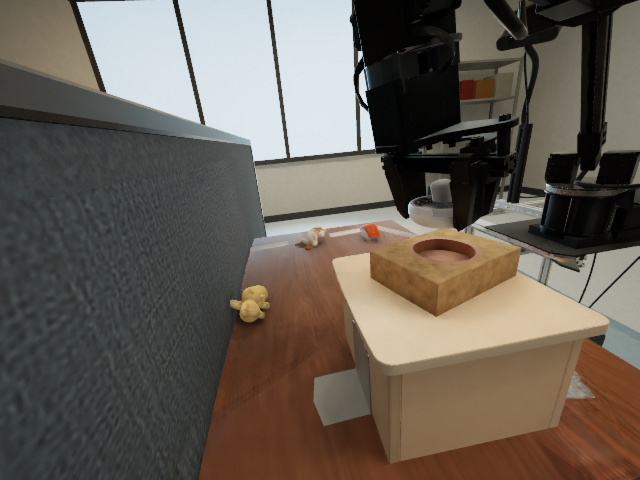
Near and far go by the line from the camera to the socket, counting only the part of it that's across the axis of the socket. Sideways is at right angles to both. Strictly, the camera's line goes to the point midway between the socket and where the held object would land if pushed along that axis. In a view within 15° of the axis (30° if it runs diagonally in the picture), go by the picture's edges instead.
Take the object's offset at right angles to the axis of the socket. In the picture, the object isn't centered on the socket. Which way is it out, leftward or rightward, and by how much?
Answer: Leftward, 3.4 mm
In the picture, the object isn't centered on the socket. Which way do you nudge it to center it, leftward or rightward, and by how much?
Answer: Rightward, 3.4 mm
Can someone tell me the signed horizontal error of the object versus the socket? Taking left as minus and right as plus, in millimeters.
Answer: -3.4 mm
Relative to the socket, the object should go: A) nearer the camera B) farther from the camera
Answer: B
